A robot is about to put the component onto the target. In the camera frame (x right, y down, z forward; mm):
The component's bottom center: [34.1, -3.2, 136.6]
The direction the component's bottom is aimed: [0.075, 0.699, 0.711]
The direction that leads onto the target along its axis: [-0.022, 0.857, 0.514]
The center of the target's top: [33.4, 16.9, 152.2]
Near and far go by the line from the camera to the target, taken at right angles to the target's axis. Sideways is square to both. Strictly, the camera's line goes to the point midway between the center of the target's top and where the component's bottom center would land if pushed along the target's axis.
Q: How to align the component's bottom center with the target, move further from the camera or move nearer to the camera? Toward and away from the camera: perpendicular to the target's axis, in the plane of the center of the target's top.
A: Further
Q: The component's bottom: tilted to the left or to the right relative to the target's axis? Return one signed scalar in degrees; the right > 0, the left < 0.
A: 1.2
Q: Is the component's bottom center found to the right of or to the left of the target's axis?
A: Right
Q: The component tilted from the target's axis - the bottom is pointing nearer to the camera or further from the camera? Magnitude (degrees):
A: 15.5° further
